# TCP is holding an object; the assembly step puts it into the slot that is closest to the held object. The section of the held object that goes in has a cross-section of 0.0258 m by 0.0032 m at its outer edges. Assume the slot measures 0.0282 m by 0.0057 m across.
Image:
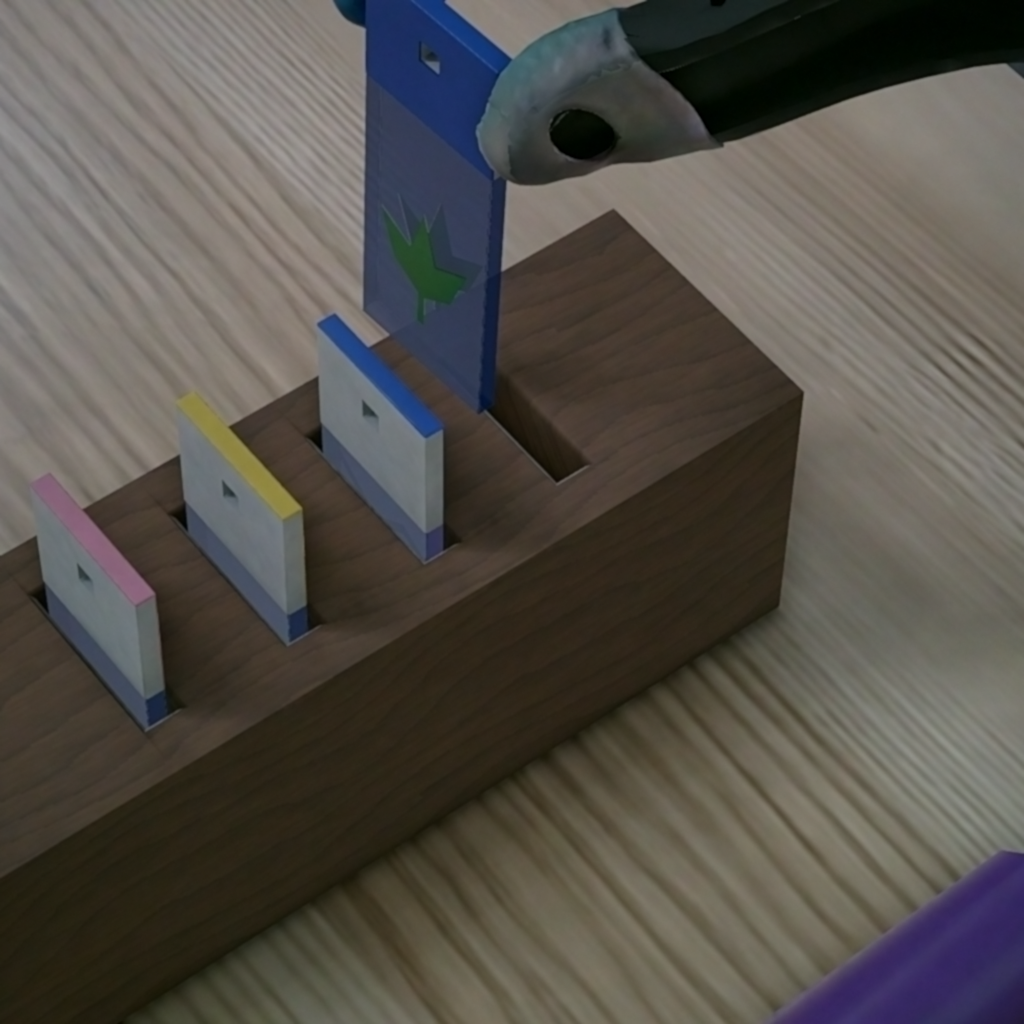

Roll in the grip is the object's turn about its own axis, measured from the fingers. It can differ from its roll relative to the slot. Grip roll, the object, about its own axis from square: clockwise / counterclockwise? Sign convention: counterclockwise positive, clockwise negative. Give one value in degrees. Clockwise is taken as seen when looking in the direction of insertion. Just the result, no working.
7
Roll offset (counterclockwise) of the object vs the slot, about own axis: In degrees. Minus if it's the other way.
6
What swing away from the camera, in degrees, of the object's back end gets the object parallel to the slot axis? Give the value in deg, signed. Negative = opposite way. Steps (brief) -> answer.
Bottom at (427, 357)
50 mm back along its center line: (435, 138)
If it were straight, that would be at (425, 123)
The difference has a component of 13.9 px toward the camera
At about 5.33 px/mm, that's 13.9 / 5.33 = 2.6 mm
Its back end leans asin(2.6 / 50) = 3° that way, so its bottom points away from the camera
Final answer: 3
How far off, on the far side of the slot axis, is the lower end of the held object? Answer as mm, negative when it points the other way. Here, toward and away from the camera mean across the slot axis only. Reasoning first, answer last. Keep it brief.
Bottom at (427, 357), slot at (513, 411)
Gap along the axis ≈ 3.3 mm
Pushed straight in, it lands at (427, 371)
Its miss has a component of 38.7 px away from the camera
Scale that way ≈ 5.23 px/mm
Offset = 38.7 / 5.23 = 7.4 mm
Final answer: 7.4
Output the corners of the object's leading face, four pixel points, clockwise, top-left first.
(361, 310), (377, 299), (494, 404), (478, 416)
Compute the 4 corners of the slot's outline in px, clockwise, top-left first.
(437, 360), (472, 340), (591, 462), (556, 483)
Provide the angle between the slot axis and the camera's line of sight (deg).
39 degrees
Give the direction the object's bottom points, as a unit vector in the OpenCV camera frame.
[-0.04, 0.57, 0.82]
